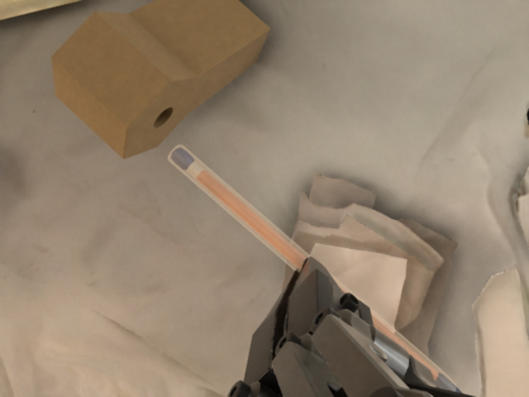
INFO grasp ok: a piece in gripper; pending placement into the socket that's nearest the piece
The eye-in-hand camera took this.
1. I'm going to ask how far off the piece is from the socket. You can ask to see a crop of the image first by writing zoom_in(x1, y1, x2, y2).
zoom_in(110, 70, 270, 230)
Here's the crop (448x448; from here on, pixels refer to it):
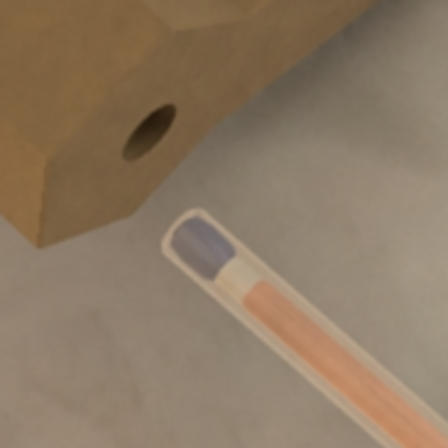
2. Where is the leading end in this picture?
[178, 227]
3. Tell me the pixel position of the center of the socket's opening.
[149, 133]
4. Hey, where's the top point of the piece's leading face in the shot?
[198, 205]
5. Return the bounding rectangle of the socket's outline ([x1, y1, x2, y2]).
[122, 103, 176, 161]
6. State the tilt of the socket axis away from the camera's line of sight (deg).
70 deg
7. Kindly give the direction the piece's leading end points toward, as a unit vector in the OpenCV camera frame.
[-0.76, -0.65, 0.06]
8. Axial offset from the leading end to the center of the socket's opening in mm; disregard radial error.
11.1 mm
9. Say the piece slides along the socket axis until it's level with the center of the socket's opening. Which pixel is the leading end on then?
[118, 171]
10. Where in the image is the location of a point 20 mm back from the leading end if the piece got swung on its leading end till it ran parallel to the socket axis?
[288, 329]
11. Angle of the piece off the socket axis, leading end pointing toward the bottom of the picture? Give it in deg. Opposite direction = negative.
+2
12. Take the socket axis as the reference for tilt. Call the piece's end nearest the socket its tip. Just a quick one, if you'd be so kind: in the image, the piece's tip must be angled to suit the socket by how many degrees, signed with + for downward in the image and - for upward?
-2°
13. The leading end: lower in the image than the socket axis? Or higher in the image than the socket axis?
lower
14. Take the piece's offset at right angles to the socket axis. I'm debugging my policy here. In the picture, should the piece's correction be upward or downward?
Upward
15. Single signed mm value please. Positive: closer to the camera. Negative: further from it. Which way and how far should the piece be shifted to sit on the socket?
1.5
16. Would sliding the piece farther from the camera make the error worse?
Yes
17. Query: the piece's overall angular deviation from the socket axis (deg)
2 deg
